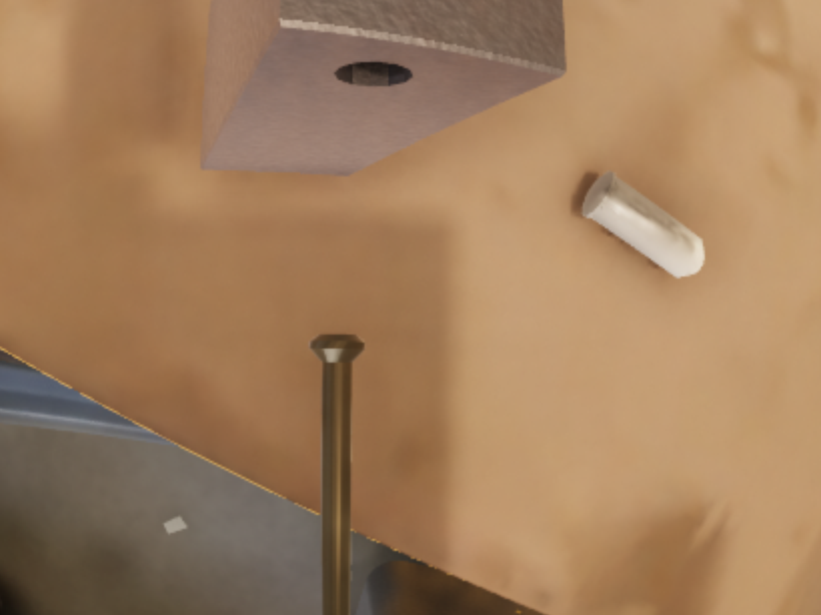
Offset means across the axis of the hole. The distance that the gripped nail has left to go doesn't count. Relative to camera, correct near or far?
Far
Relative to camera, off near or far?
Near
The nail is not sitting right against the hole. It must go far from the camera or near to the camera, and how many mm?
Far from the camera, by 3.6 mm.
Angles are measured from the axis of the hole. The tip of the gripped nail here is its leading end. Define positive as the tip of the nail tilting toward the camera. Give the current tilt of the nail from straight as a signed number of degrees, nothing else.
-6
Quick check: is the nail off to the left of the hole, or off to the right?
It's off to the left.
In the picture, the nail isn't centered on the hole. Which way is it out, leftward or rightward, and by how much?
Leftward, 2.8 mm
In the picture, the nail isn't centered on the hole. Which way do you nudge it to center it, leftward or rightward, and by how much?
Rightward, 2.8 mm
